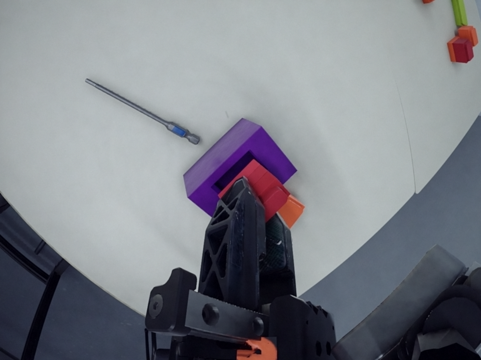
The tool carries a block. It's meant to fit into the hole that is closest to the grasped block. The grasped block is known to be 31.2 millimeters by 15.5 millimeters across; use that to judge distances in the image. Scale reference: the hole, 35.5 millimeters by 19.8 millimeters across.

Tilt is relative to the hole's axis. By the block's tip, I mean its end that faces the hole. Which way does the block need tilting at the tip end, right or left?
Right
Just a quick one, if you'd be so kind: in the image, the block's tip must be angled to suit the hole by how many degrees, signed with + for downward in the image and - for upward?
+4°
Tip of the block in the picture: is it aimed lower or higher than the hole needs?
higher
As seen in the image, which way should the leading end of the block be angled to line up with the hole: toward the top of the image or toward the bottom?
bottom
